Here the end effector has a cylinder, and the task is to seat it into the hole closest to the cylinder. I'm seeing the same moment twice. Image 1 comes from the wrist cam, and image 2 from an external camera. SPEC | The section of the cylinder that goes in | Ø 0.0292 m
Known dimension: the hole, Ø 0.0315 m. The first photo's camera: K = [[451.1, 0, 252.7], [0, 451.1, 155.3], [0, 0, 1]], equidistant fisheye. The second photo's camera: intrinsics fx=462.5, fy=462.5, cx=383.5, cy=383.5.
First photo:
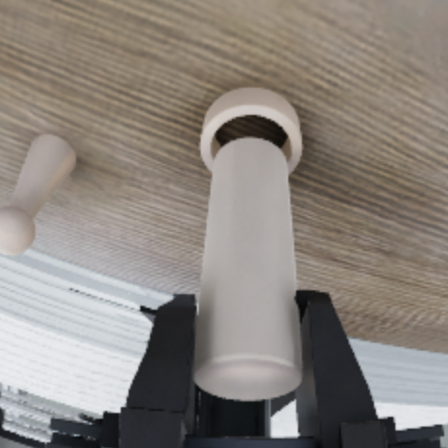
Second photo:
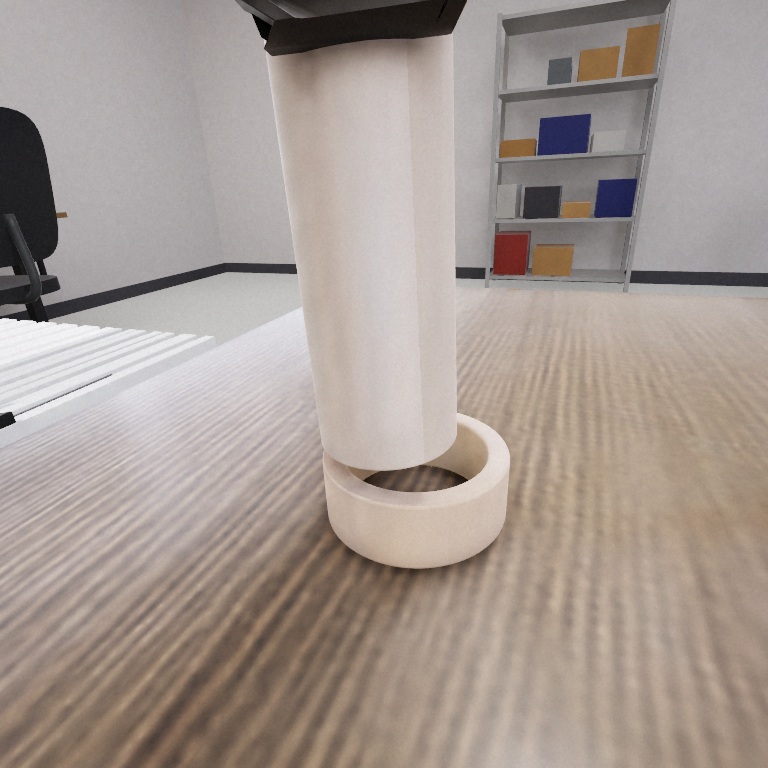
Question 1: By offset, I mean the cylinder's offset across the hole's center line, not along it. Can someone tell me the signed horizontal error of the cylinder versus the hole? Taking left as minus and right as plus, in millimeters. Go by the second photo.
-5.6 mm
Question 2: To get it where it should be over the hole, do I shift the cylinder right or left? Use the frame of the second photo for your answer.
right
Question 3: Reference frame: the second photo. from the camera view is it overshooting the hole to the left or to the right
to the left
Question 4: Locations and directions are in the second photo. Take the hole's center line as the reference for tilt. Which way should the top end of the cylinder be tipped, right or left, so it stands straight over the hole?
It should be tipped right.
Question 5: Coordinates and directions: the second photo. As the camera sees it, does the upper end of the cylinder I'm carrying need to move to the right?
Yes
